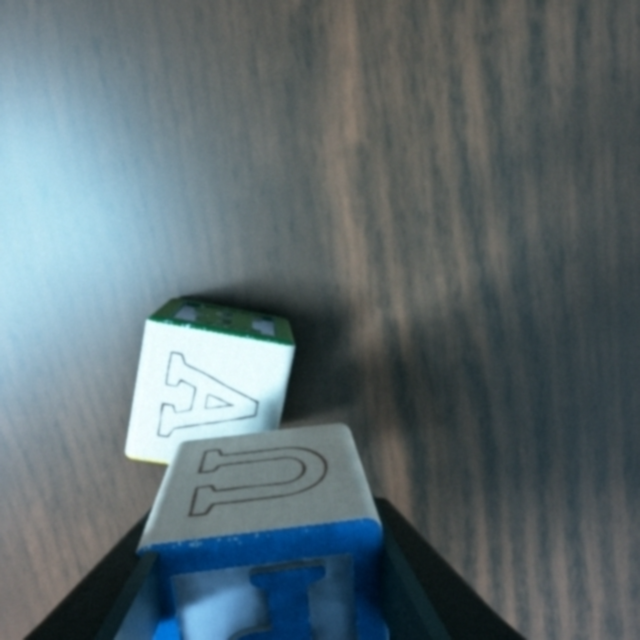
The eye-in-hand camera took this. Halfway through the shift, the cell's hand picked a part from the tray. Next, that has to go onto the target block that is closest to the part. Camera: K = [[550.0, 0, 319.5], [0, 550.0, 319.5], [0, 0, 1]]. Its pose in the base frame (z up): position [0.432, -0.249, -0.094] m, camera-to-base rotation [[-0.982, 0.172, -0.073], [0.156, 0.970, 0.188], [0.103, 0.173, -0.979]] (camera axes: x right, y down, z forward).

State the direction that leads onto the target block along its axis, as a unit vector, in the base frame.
[0.00, 0.00, -1.00]
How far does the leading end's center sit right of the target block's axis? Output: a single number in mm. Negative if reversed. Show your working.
Leading end at (271, 507), target block at (209, 401)
Gap along the axis ≈ 17.8 mm
Pushed straight on, it lands at (270, 464)
Its miss has a component of 67.0 px right
Scale that way ≈ 4.82 px/mm
Offset = 67.0 / 4.82 = 13.9 mm
Answer: 13.9
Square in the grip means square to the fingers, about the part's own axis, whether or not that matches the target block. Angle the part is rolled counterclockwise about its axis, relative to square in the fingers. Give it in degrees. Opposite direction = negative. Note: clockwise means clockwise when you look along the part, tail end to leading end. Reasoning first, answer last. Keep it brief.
Across its leading end, its midline runs from (186, 517) to (354, 497)
Square in the fingers, that would run from (185, 508) to (354, 505)
So it's rolled about 7° counterclockwise
Answer: 7
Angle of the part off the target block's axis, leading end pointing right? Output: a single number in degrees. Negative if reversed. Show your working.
Leading end at (271, 507)
20 mm back along its center line: (271, 583)
If it were straight, that would be at (273, 576)
The difference has a component of 1.6 px left
At about 6.87 px/mm, that's 1.6 / 6.87 = 0.2 mm
Its tail end leans asin(0.2 / 20) = 1° that way, so its leading end points right
Answer: 1
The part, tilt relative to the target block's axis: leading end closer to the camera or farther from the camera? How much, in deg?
closer, 3°
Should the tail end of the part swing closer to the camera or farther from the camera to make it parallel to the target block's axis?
closer
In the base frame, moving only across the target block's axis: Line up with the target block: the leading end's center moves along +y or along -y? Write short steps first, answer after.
Move right ≈ -13.9 mm, along [-0.96, 0.28, 0.00]
Move farther from the camera ≈ -12.8 mm, along [0.28, 0.96, 0.00]
y: -13.9 × 0.28 + -12.8 × 0.96 = -16.2 mm
Answer: -y
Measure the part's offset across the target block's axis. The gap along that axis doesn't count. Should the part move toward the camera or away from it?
toward
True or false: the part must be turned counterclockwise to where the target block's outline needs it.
False
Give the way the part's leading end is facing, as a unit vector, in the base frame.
[-0.03, -0.05, -1.00]
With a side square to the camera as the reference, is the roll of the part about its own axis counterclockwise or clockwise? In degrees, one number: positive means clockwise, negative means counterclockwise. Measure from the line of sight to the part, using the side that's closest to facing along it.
-6
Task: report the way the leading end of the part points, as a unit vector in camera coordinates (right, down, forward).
[-0.08, -0.23, 0.97]
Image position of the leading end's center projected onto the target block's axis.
(199, 434)
